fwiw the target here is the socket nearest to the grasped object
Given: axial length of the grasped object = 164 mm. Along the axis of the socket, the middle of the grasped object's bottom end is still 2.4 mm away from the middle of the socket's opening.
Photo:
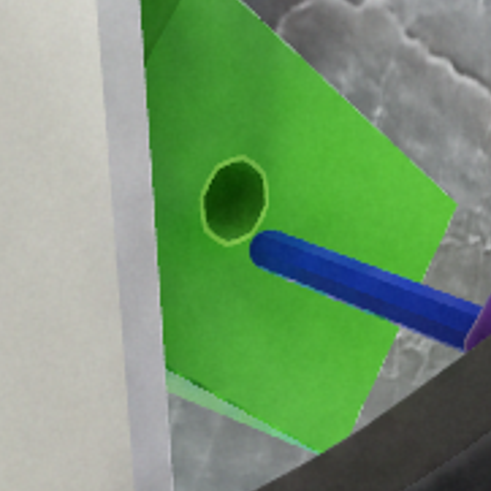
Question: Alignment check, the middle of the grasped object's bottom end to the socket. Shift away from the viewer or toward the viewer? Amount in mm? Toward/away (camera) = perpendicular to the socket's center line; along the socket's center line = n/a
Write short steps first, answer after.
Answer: Leading end at (258, 245), socket at (235, 201)
Gap along the axis ≈ 2.4 mm
Pushed straight in, it lands at (245, 241)
Its miss has a component of 20.8 px away from the viewer
Scale that way ≈ 6.0 px/mm
Offset = 20.8 / 6.0 = 3.5 mm
Answer: toward, 3.5 mm

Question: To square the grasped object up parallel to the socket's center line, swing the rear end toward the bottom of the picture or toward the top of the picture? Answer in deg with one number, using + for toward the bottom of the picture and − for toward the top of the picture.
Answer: -3

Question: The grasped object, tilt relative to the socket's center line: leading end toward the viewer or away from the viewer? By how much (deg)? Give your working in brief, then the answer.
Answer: Leading end at (258, 245)
30 mm back along its center line: (417, 308)
If it were straight, that would be at (446, 301)
The difference has a component of 23.7 px toward the viewer
At about 5.69 px/mm, that's 23.7 / 5.69 = 4.2 mm
Its rear end leans asin(4.2 / 30) = 8° that way, so its leading end points away from the viewer
Answer: away, 8°

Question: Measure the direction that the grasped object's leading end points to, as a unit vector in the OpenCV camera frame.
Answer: [-0.66, -0.21, 0.72]
